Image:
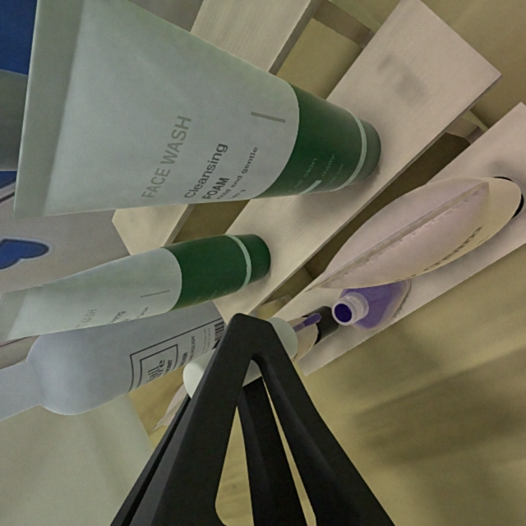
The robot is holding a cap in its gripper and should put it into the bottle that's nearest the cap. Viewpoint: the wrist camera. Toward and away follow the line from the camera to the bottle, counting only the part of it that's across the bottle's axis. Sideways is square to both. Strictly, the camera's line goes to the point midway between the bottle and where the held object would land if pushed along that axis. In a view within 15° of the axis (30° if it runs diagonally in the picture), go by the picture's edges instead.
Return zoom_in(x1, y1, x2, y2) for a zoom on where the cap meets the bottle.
zoom_in(260, 250, 370, 360)
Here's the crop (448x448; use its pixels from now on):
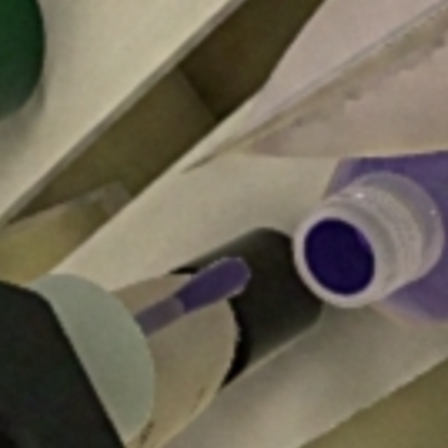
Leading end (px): (238, 270)
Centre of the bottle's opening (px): (337, 257)
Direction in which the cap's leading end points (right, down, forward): [0.65, -0.19, 0.73]
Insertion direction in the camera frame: [0.65, -0.19, 0.73]
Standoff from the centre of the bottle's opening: 14 mm
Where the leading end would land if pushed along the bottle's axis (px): (302, 235)
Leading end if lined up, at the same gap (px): (274, 294)

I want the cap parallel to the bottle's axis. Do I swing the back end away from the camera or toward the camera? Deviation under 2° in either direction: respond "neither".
neither

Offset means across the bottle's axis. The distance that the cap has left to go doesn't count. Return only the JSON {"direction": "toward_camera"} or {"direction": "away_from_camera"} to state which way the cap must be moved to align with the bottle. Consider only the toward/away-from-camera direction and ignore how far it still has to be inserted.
{"direction": "toward_camera"}

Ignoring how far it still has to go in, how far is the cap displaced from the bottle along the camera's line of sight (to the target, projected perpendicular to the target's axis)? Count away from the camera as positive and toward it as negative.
+3 mm
